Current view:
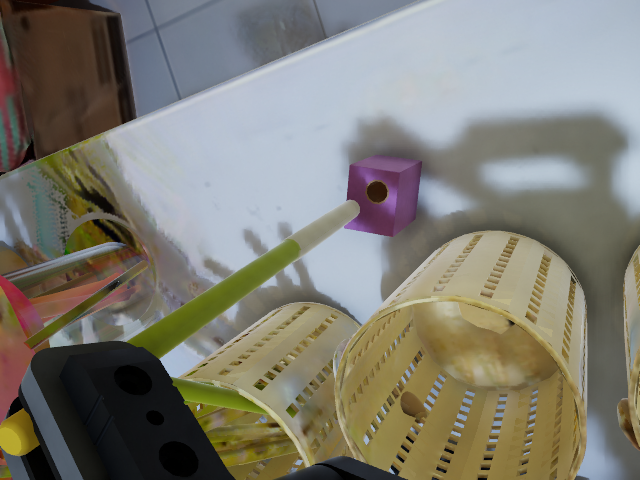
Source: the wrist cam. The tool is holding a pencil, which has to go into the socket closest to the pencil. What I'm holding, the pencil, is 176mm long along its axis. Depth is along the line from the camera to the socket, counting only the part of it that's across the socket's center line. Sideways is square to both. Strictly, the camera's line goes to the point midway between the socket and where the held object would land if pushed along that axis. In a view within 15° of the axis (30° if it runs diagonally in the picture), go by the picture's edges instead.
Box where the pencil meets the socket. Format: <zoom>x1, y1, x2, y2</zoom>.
<zoom>310, 150, 410, 250</zoom>
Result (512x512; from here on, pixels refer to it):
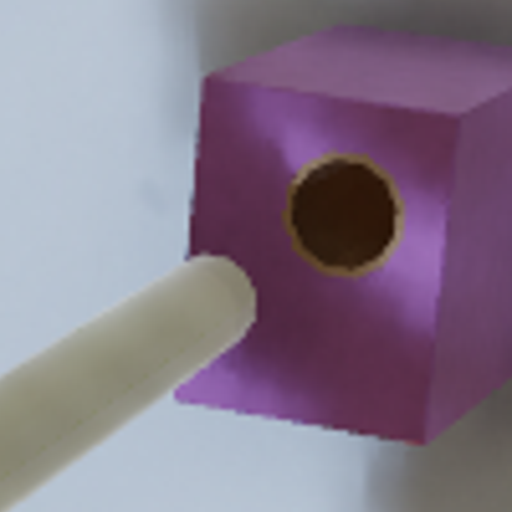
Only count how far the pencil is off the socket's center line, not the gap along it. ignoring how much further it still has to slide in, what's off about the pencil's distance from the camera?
it's too far
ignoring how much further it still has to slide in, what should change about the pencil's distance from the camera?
make it closer
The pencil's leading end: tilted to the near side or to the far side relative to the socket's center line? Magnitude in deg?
Far side, 1°
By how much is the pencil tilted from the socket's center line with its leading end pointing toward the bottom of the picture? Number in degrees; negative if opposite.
-2
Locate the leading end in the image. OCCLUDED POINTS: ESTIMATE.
[217, 297]
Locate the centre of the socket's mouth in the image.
[344, 214]
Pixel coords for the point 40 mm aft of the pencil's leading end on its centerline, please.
[30, 424]
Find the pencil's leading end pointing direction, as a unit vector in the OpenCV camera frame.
[0.36, -0.26, 0.90]
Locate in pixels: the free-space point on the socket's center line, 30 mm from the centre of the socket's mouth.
[220, 282]
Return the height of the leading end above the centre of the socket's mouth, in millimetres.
20.4 mm
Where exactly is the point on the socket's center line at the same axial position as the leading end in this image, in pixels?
[262, 259]
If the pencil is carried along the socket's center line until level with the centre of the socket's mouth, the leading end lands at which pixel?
[301, 250]
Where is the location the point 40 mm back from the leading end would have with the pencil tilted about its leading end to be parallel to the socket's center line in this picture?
[15, 410]
